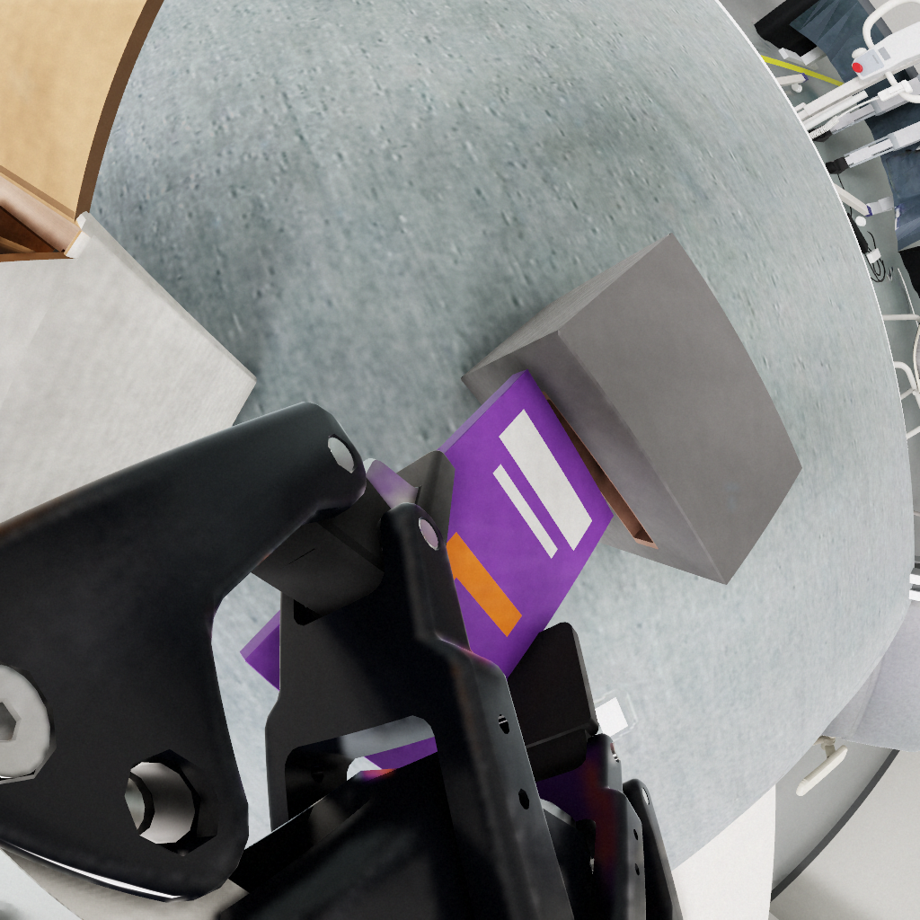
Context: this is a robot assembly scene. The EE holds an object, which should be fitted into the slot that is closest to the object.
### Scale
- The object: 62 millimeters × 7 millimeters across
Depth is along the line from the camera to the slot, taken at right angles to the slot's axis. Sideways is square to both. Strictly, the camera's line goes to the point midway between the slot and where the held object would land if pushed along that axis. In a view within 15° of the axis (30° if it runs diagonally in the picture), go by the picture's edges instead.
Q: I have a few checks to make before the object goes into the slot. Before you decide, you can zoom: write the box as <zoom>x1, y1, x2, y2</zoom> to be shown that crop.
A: <zoom>400, 210, 790, 600</zoom>
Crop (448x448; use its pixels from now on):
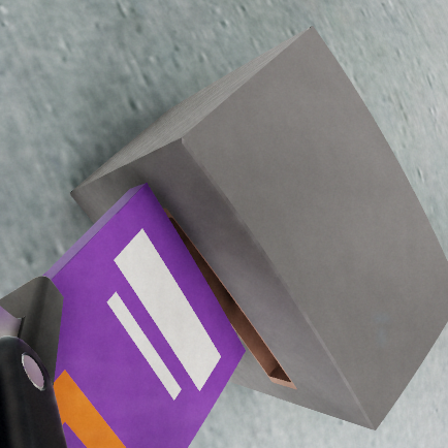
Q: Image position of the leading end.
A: (192, 273)
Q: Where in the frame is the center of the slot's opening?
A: (226, 304)
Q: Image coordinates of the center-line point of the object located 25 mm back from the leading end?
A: (150, 331)
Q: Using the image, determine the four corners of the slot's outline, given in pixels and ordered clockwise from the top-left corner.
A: (153, 220), (172, 217), (291, 382), (268, 376)
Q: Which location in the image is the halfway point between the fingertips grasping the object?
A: (95, 400)
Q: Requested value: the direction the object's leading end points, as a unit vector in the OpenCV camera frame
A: [0.58, -0.62, 0.53]
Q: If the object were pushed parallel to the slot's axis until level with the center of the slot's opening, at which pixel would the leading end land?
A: (202, 264)
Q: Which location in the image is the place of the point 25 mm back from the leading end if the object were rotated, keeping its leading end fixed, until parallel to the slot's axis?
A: (133, 332)
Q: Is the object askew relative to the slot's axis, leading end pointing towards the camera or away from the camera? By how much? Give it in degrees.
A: 20° away
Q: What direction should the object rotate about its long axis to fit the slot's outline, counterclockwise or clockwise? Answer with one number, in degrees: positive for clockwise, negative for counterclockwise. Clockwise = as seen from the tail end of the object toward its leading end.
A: -7
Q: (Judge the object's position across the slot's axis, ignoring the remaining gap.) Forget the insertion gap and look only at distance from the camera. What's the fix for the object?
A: Move it away from the camera.
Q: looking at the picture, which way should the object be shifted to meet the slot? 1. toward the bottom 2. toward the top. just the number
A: 1
